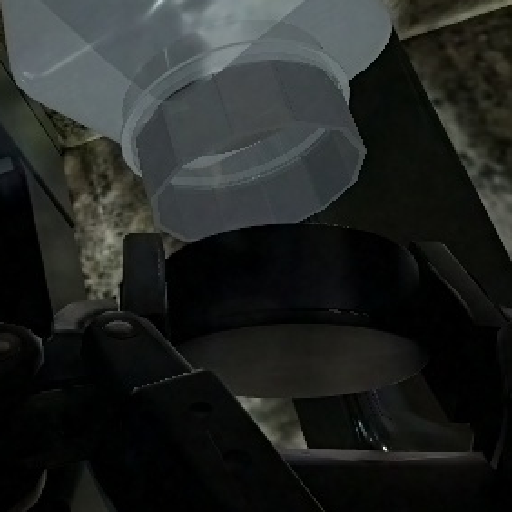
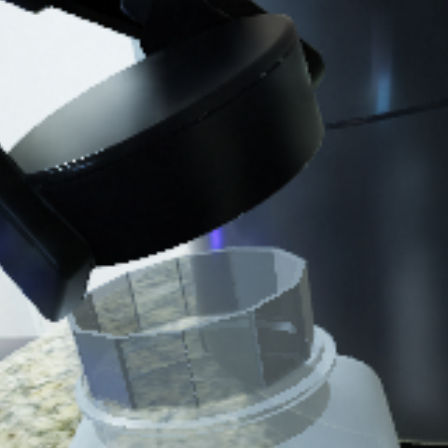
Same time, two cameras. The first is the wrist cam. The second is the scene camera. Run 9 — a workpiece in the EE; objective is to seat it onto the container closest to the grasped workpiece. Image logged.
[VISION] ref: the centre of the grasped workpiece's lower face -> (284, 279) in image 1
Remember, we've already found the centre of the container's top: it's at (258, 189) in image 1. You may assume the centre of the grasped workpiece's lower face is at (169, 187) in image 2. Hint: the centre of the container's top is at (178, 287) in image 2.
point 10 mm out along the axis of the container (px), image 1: (271, 228)
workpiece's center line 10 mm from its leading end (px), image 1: (287, 324)
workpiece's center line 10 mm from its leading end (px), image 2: (150, 140)
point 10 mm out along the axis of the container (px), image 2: (169, 242)
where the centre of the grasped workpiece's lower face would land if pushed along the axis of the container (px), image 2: (189, 289)
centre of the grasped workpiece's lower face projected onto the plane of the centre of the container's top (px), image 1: (256, 196)
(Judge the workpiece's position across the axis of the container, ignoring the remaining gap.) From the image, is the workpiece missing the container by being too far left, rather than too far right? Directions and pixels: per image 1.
Yes
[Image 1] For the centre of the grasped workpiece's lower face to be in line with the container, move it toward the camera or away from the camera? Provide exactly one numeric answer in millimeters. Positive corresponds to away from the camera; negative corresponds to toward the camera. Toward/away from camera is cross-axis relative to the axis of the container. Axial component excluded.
-3.0
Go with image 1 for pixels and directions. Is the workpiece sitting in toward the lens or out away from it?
out
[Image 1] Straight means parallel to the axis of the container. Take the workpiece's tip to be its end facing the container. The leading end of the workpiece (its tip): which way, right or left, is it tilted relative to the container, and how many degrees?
Right, 14.0°
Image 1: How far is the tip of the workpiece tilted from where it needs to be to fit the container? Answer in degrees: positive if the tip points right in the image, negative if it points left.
+14.0°
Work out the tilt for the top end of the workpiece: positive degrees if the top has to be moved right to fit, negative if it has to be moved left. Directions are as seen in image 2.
+9.5°
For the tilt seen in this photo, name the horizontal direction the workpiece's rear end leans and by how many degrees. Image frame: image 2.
Left, 9.5°
